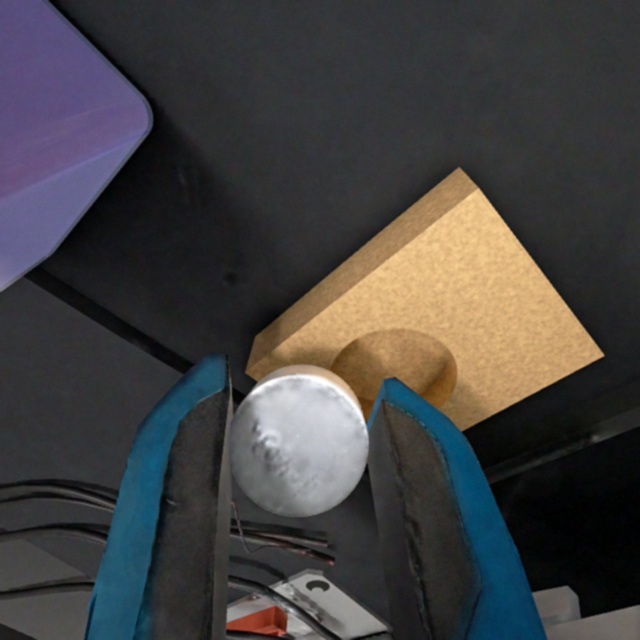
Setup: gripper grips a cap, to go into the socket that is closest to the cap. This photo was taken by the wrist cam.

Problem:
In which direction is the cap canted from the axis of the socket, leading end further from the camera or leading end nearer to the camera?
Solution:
Further
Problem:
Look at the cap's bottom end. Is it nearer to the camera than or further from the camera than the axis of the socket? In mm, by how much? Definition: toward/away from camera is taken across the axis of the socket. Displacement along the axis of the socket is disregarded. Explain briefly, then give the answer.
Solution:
Leading end at (301, 426), socket at (392, 380)
Gap along the axis ≈ 14.1 mm
Pushed straight in, it lands at (304, 396)
Its miss has a component of 14.5 px further from the camera
Scale that way ≈ 2.14 px/mm
Offset = 14.5 / 2.14 = 6.8 mm
Final answer: 6.8 mm further
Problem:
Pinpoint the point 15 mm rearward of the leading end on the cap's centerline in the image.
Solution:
(299, 438)
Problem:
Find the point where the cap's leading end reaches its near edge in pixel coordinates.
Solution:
(297, 364)
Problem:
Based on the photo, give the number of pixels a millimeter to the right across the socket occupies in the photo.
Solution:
3.0
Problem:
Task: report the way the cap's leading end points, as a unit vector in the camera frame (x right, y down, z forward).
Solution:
[0.01, 0.03, 1.00]
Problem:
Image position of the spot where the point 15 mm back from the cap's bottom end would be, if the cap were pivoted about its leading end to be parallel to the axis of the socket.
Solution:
(297, 465)
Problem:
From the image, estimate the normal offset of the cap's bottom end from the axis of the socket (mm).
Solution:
31.2
